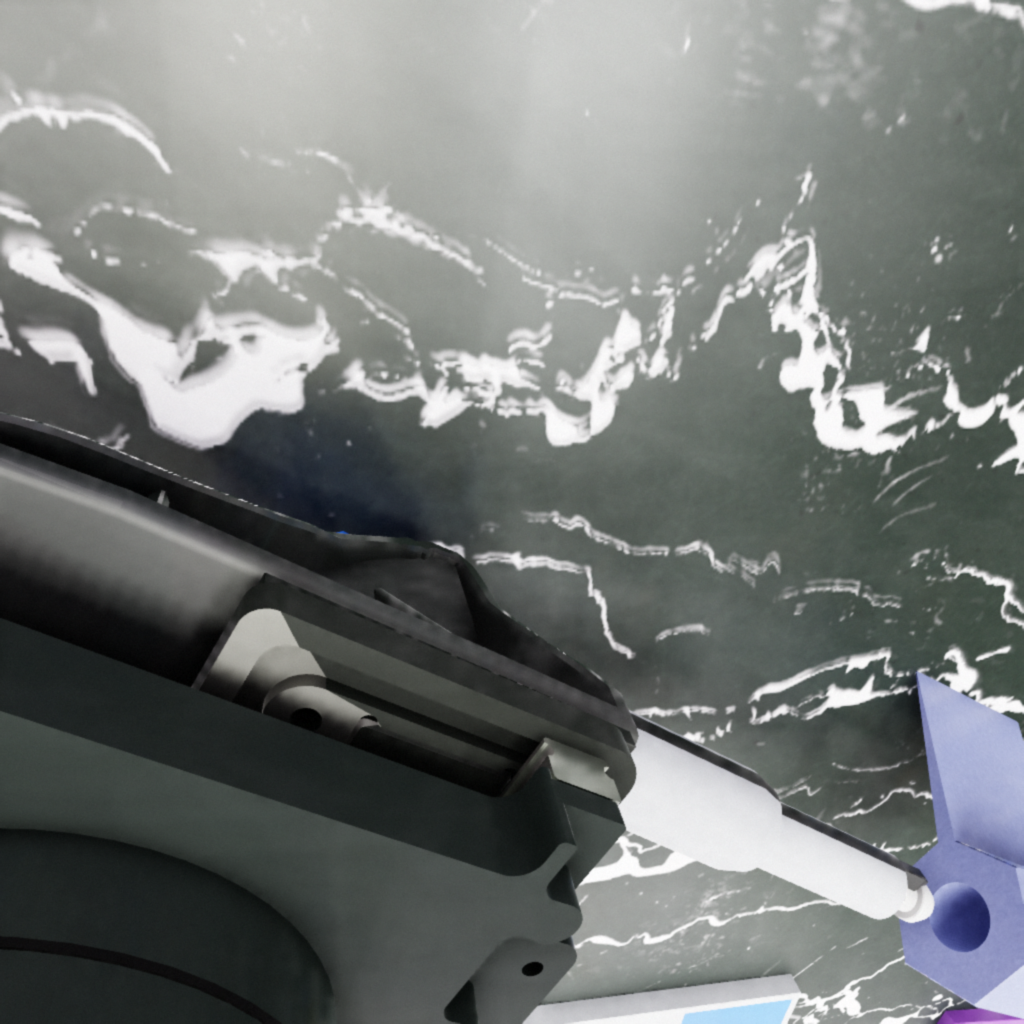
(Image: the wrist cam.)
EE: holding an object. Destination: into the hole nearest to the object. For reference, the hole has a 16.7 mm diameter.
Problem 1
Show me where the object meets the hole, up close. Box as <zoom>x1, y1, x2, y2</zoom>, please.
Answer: <zoom>704, 704, 1024, 1024</zoom>
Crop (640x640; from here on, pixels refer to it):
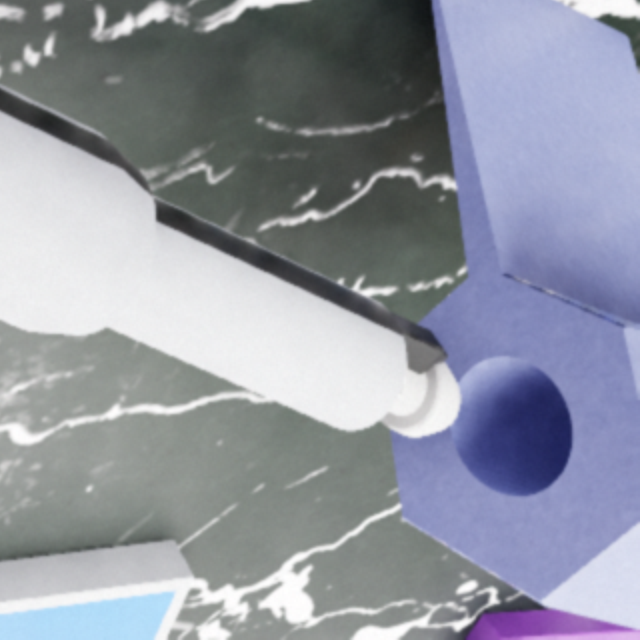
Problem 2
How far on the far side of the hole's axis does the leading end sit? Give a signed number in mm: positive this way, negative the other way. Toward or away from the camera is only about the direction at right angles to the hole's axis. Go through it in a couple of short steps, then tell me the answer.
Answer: Leading end at (435,399), hole at (509,425)
Gap along the axis ≈ 15.4 mm
Pushed straight in, it lands at (508,423)
Its miss has a component of 1.3 px away from the camera
Scale that way ≈ 7.64 px/mm
Offset = 1.3 / 7.64 = 0.2 mm
Answer: 0.2
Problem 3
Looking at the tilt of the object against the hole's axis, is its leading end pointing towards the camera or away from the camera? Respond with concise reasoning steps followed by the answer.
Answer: If it were straight, the object would be seen about 34° from end-on
It's seen about 42° from end-on
Its rear end leans 42 - 34 = 8° away from the camera, so its leading end points towards the camera
Answer: towards
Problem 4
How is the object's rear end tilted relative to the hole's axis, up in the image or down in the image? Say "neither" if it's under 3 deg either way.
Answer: up
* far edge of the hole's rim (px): (450,406)
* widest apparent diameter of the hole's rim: 143 px
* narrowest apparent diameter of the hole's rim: 119 px
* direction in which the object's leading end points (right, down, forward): [0.85, 0.45, 0.28]
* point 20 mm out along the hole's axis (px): (413,394)
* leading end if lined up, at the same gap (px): (436,401)
